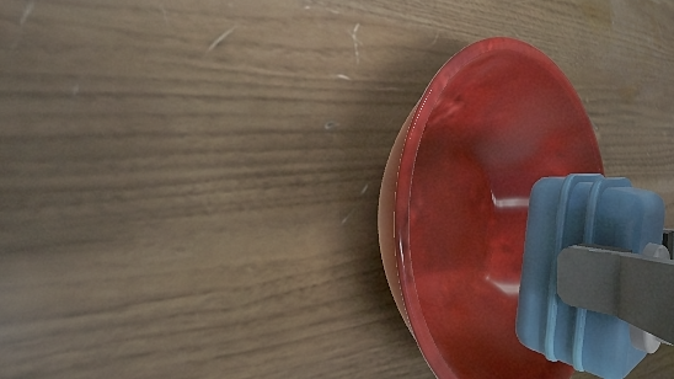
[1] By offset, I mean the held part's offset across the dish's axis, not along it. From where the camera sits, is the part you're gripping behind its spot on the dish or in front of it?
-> In front
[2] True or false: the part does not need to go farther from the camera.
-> False
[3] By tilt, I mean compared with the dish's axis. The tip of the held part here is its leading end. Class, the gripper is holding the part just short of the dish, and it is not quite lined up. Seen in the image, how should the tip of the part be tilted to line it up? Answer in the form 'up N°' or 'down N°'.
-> down 8°
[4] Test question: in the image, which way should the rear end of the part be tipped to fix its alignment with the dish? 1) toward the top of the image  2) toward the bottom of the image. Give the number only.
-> 1
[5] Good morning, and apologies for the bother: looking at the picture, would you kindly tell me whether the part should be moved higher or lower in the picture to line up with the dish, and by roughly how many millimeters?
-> Higher, by 13.9 mm
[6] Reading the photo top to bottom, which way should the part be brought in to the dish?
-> Toward the top
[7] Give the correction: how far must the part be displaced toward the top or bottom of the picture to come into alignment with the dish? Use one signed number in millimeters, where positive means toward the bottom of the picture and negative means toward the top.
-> -13.9 mm
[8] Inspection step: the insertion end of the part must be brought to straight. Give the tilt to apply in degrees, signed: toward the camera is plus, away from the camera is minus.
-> -10°
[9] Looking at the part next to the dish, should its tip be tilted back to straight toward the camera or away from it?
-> Its tip should be tilted back away from the camera.
